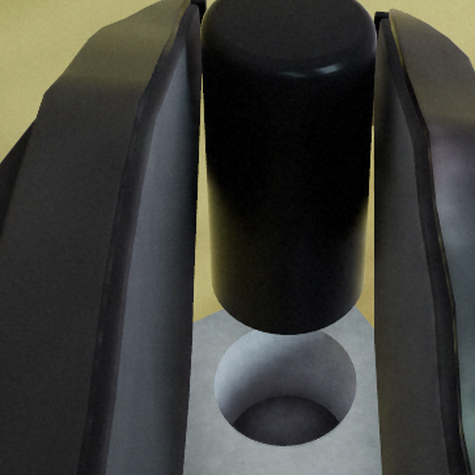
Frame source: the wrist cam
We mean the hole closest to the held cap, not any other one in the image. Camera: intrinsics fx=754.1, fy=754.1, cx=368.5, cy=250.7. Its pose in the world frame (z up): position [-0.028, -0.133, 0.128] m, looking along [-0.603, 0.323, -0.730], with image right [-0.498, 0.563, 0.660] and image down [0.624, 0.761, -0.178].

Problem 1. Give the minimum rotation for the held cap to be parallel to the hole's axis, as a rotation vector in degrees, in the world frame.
[-1, 1, 1]

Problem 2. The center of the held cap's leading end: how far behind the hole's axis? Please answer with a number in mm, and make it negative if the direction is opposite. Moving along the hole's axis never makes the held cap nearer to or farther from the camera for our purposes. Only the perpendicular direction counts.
+2

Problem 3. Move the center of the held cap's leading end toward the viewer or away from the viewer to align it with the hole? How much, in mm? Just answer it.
2 mm toward
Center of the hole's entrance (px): (286, 380)

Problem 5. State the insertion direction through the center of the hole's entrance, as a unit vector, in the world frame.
[0.00, 0.70, -0.72]
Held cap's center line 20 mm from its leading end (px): (289, 126)

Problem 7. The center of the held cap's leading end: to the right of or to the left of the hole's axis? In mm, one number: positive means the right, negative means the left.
0
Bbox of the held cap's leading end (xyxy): [211, 220, 364, 336]
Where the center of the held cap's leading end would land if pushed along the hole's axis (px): (288, 367)
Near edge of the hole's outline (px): (285, 446)
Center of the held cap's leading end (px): (288, 274)
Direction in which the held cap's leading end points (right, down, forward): [-0.08, 0.67, 0.73]
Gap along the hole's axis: 18 mm

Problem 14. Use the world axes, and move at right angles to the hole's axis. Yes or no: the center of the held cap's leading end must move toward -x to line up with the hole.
No
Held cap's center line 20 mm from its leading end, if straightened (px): (289, 129)
